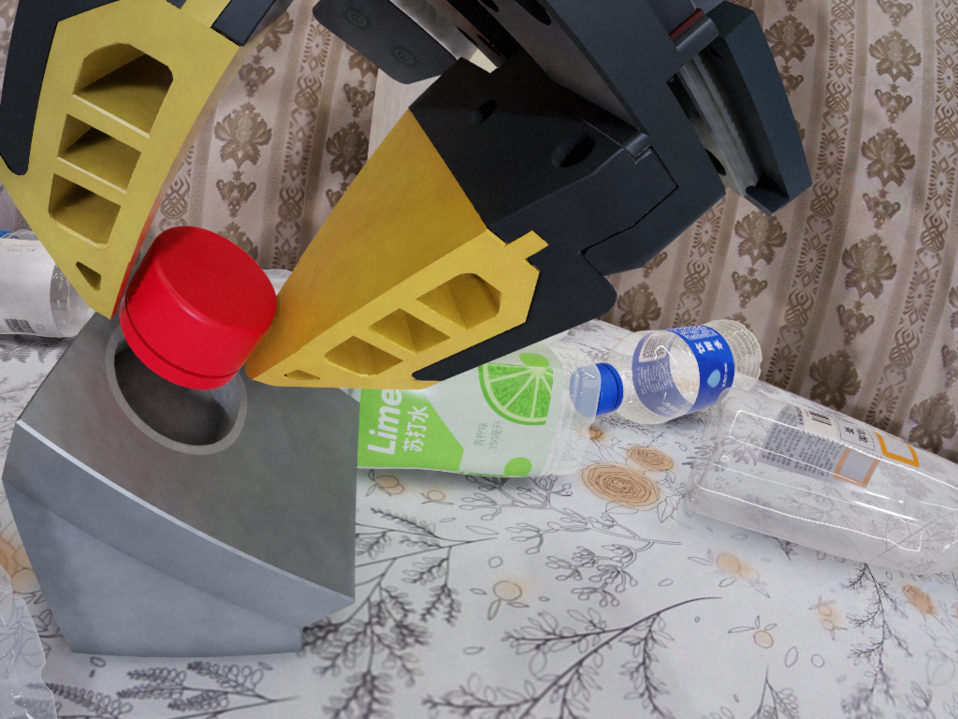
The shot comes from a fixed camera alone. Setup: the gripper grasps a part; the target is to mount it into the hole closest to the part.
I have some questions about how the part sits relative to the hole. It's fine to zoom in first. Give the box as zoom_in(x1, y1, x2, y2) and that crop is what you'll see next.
zoom_in(20, 230, 300, 510)
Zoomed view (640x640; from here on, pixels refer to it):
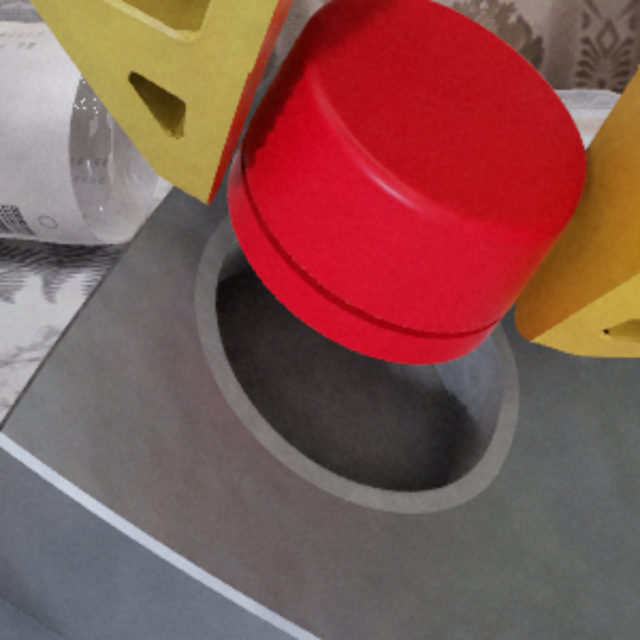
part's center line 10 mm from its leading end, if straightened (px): [424, 162]
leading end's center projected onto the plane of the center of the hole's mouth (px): [332, 287]

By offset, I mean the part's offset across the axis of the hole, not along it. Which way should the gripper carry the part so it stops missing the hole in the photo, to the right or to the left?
It should carry it to the right.

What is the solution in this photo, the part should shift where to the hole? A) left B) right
B
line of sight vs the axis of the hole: 46°
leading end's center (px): [371, 233]
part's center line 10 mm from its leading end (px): [419, 156]
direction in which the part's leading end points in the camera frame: [-0.72, 0.62, 0.31]

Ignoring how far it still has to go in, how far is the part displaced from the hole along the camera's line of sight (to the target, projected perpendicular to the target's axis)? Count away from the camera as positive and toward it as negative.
+2.4 mm

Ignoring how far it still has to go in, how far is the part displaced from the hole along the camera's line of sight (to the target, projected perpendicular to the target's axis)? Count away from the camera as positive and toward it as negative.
+2.4 mm

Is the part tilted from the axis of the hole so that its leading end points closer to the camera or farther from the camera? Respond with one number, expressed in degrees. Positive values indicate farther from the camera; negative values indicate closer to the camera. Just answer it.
-1
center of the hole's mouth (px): [367, 339]

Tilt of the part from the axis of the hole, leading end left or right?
right
